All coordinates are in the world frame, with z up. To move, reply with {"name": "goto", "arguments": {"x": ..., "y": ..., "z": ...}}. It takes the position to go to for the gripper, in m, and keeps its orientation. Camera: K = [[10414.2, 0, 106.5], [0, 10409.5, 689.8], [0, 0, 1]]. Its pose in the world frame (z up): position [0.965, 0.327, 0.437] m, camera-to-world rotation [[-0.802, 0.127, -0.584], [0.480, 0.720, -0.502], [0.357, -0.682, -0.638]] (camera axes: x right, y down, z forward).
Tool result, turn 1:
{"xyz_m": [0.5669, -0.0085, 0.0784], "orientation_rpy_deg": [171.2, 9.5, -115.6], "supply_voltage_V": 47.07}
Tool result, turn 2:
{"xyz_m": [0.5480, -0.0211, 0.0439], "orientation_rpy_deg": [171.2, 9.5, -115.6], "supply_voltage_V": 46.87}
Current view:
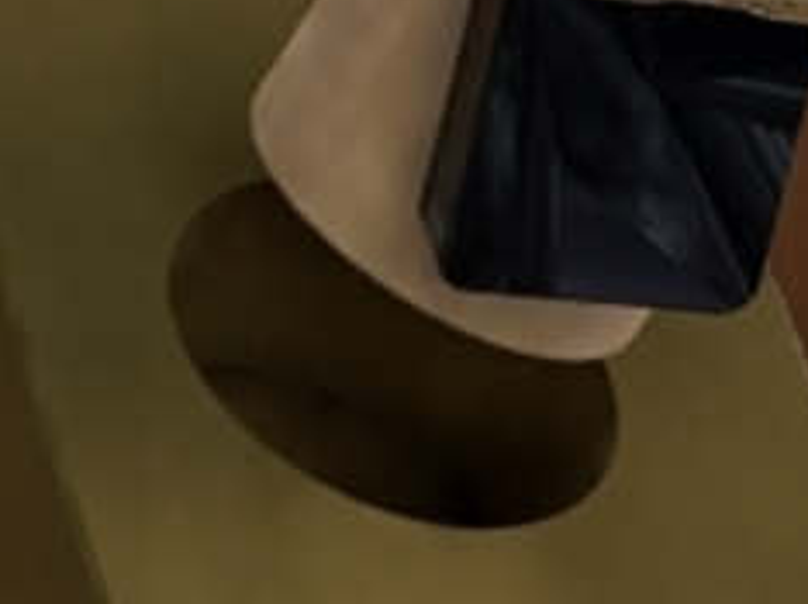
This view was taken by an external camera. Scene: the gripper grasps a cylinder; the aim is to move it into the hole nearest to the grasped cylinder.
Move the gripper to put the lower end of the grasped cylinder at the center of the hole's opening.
{"name": "goto", "arguments": {"x": 0.5481, "y": -0.0194, "z": 0.0335}}

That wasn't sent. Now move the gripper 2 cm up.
{"name": "goto", "arguments": {"x": 0.5480, "y": -0.0211, "z": 0.0639}}
